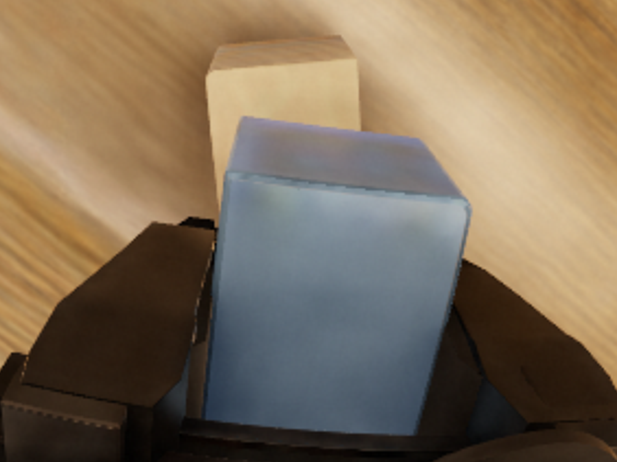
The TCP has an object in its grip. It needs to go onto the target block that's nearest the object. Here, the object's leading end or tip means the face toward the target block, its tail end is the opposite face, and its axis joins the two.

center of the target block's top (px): (291, 210)
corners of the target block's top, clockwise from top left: (203, 68), (358, 57), (369, 330), (232, 340)
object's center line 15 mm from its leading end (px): (312, 341)
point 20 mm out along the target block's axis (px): (295, 254)
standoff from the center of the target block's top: 26 mm
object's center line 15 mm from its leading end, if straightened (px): (314, 345)
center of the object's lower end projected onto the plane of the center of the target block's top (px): (302, 232)
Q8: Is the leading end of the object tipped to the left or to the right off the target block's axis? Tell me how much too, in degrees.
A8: 1 degree right
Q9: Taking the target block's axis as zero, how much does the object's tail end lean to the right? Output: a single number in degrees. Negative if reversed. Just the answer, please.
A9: -1
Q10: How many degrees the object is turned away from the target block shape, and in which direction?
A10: 11° clockwise
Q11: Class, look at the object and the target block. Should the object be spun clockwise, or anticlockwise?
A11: anticlockwise
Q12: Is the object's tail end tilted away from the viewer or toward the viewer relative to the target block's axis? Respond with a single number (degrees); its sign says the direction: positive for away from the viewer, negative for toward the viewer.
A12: -2
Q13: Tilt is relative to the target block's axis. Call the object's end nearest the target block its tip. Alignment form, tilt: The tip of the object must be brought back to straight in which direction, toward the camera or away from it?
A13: The tip must be brought back 2° toward the camera.
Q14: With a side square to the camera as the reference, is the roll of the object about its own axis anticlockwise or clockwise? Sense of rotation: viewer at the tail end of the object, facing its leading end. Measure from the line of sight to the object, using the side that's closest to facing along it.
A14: clockwise
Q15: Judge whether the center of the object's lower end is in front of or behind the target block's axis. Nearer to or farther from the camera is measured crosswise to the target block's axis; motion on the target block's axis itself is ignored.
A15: behind
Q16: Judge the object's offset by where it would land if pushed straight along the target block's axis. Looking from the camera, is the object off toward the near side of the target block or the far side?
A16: Far side
